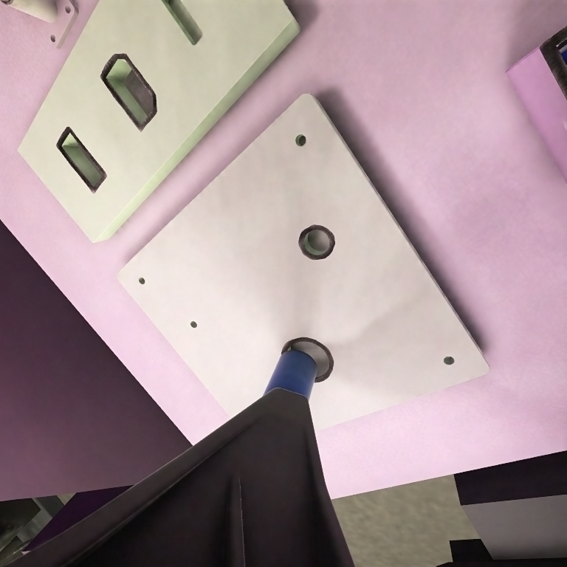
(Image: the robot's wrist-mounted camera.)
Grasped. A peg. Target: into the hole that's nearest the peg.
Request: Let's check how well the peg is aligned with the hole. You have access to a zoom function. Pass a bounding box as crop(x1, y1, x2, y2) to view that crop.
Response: crop(240, 320, 350, 430)
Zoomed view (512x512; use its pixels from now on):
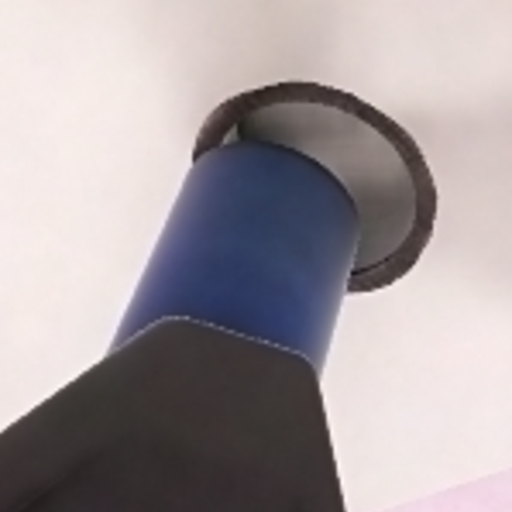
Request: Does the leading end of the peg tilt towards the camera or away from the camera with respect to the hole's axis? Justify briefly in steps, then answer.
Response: If it were straight, the peg would be seen about 39° from end-on
It's seen about 43° from end-on
Its tail end leans 43 - 39 = 4° away from the camera, so its leading end points towards the camera
So: Towards
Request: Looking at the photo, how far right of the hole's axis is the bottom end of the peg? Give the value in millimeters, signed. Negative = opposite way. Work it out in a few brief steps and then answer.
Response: Leading end at (270, 211), hole at (313, 191)
Gap along the axis ≈ 2.7 mm
Pushed straight in, it lands at (278, 193)
Its miss has a component of 31.9 px left
Scale that way ≈ 11.47 px/mm
Offset = 31.9 / 11.47 = 2.8 mm
So: -2.8
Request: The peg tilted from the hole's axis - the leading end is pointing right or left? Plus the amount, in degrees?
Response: Left, 2°
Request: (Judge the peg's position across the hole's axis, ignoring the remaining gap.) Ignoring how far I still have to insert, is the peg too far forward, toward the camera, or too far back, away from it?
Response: It's too far back.
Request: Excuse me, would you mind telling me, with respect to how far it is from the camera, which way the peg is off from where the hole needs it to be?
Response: Too far from the camera
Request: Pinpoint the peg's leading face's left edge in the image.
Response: (185, 176)
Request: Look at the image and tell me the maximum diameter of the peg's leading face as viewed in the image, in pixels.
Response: 185 px
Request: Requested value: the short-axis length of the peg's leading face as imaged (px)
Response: 136 px
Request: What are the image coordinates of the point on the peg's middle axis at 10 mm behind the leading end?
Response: (241, 293)
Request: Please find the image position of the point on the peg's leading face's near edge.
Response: (296, 145)
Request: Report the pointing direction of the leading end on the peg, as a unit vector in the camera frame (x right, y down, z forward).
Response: [0.28, -0.43, 0.86]
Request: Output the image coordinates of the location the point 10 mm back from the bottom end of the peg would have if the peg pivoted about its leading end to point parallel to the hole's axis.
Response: (240, 284)
